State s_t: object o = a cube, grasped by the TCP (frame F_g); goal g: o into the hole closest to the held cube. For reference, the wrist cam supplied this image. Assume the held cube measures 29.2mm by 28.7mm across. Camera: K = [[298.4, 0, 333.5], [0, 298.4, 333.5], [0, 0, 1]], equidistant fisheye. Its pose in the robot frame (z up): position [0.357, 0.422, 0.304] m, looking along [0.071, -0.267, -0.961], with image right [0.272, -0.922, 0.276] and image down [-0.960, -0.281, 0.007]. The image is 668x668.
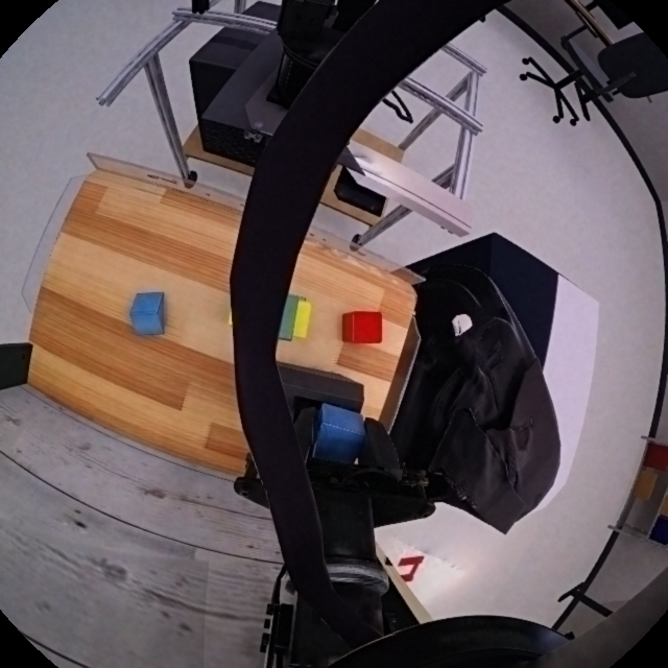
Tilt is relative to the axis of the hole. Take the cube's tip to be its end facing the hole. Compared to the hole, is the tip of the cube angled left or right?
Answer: Left.
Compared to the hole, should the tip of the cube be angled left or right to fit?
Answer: Right.
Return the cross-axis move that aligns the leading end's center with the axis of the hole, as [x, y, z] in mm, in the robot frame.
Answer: [-6.7, 14.5, -7.0]
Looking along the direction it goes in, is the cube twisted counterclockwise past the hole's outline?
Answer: No.
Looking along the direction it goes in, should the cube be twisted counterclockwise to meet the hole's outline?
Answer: Yes.
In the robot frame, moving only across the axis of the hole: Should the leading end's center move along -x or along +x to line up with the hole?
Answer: -x
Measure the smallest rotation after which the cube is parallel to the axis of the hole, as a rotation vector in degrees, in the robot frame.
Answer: [-3, -10, 1]
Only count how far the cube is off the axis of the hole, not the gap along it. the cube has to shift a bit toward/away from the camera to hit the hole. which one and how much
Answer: away, 5.9 mm
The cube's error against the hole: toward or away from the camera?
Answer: Toward
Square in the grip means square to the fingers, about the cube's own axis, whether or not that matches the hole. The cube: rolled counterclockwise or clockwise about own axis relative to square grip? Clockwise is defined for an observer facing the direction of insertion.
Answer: clockwise
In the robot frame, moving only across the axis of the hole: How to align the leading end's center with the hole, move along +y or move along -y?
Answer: +y
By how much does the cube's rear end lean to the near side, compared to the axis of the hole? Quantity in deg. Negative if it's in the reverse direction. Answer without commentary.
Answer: 9
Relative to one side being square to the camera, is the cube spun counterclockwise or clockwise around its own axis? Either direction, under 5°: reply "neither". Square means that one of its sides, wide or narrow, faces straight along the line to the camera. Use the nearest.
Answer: clockwise
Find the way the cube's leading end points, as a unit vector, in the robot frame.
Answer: [0.22, -0.21, -0.95]
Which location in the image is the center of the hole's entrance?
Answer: [314, 419]
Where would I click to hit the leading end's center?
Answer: [336, 425]
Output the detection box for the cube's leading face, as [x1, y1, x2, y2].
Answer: [310, 401, 363, 447]
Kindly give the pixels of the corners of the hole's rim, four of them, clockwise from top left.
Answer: [294, 395], [342, 405], [332, 442], [288, 432]
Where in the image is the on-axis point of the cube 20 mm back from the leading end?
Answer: [336, 439]
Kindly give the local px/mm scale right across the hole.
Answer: 1.4
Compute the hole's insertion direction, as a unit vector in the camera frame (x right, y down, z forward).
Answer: [0.09, -0.30, 0.95]
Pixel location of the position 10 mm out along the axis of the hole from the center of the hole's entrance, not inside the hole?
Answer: [312, 427]
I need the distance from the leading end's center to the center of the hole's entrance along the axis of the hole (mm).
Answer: 10.3
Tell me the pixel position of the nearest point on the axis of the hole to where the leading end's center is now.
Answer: [312, 427]
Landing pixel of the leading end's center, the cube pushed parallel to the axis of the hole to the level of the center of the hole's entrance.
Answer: [337, 417]
